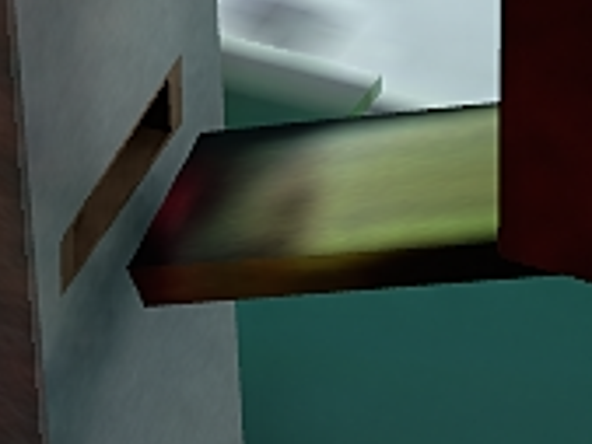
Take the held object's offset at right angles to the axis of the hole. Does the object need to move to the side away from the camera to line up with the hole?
No

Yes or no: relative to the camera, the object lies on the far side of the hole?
Yes

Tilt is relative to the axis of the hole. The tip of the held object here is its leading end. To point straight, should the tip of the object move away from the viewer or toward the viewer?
toward

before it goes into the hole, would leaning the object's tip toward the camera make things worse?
no

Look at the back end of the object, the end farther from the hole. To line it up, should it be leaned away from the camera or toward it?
Away

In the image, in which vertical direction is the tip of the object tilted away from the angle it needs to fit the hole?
Down

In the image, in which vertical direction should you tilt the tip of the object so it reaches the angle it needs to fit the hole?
Up

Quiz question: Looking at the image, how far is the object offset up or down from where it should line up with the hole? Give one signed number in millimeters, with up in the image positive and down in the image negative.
-2.8 mm

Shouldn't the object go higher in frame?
Yes

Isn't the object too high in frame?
No
